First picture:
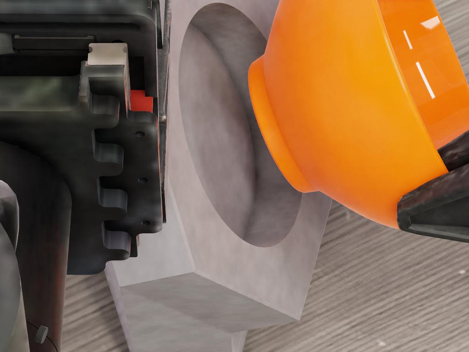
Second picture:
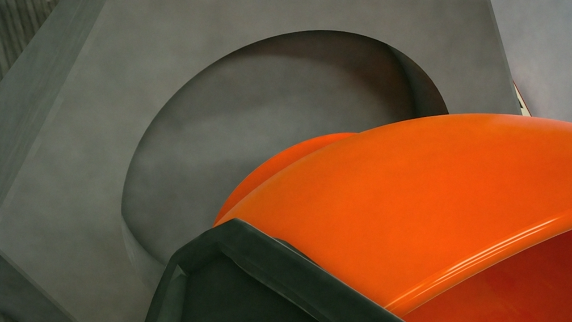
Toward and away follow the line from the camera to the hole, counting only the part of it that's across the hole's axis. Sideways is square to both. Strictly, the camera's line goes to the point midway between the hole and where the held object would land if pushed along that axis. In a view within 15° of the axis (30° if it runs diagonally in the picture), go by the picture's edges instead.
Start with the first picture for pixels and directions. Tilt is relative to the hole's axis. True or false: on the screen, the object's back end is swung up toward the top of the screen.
True
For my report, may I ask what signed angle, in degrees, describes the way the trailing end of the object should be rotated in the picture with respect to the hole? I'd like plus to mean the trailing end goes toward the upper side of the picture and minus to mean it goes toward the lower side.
-8°
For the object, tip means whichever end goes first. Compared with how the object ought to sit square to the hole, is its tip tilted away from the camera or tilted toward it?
Toward it
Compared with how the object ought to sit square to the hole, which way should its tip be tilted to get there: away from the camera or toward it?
Away from the camera
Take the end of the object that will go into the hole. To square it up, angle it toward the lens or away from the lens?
Away from the lens
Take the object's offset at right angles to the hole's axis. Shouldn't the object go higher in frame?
Yes
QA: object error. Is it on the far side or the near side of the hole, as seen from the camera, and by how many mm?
Near side, 5 mm
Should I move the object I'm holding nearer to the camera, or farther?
I should move it farther.
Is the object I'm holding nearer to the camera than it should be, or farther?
It's nearer than it should be.
